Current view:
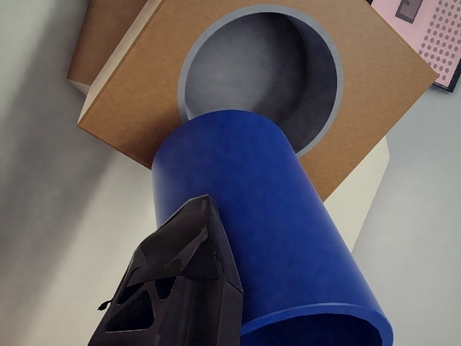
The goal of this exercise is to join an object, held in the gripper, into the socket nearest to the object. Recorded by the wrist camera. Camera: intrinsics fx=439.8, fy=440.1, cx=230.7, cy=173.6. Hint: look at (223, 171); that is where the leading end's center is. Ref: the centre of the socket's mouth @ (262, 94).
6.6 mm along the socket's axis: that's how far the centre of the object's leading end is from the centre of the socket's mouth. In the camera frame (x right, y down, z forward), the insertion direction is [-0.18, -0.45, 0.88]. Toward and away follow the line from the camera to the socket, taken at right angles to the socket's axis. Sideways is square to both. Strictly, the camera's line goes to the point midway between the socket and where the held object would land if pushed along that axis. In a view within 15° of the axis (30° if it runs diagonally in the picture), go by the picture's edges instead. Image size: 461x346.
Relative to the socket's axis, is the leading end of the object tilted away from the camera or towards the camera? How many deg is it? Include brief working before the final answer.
Leading end at (223, 171)
50 mm back along its center line: (260, 287)
If it were straight, that would be at (256, 260)
The difference has a component of 28.2 px away from the camera
At about 2.99 px/mm, that's 28.2 / 2.99 = 9.4 mm
Its back end leans asin(9.4 / 50) = 11° that way, so its leading end points towards the camera
=> Towards, 11°

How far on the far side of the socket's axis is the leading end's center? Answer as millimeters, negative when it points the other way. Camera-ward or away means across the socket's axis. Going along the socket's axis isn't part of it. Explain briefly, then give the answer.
Leading end at (223, 171), socket at (262, 94)
Gap along the axis ≈ 6.6 mm
Pushed straight in, it lands at (220, 163)
Its miss has a component of 39.2 px away from the camera
Scale that way ≈ 2.59 px/mm
Offset = 39.2 / 2.59 = 15.1 mm
=> 15.1

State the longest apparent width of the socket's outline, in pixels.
159 px

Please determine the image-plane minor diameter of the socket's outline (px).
146 px

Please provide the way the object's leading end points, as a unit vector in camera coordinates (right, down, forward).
[-0.21, -0.61, 0.76]

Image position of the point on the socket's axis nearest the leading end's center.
(267, 100)
